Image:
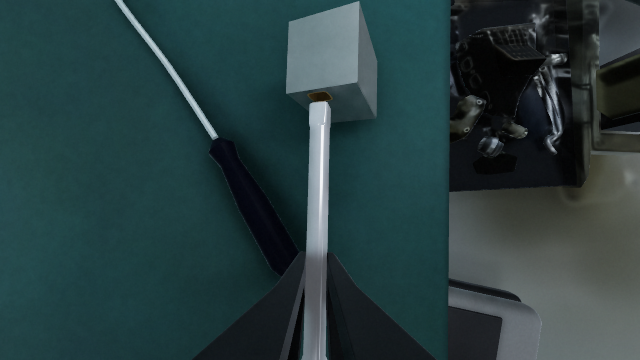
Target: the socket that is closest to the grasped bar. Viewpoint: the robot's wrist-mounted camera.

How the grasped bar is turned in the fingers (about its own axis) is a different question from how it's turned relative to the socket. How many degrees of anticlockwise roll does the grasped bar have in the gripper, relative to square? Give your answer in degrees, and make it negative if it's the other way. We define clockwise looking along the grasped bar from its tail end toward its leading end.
+17
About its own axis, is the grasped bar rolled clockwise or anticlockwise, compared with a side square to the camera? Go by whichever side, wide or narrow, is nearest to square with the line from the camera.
Anticlockwise
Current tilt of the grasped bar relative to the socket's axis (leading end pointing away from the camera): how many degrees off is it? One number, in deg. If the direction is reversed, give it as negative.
+4
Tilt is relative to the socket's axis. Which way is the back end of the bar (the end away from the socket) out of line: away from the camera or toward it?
Toward it
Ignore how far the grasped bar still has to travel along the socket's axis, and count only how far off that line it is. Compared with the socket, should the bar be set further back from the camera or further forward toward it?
Further back
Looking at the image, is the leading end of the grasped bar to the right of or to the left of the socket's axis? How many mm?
0.2 mm right
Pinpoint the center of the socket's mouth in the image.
(320, 96)
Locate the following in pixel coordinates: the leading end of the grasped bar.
(320, 104)
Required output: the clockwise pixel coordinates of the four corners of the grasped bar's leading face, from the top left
(308, 101), (327, 99), (331, 107), (314, 109)
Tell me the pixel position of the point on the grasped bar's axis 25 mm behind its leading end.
(319, 152)
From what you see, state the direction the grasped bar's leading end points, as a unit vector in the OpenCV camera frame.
[0.02, -0.99, 0.13]
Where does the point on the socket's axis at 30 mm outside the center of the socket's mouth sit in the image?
(318, 150)
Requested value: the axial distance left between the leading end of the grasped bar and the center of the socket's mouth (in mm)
7.6
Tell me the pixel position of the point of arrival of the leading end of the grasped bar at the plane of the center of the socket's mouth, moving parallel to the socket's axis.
(320, 90)
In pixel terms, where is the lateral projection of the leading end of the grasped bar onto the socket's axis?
(319, 110)
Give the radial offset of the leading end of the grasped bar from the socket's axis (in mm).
8.2
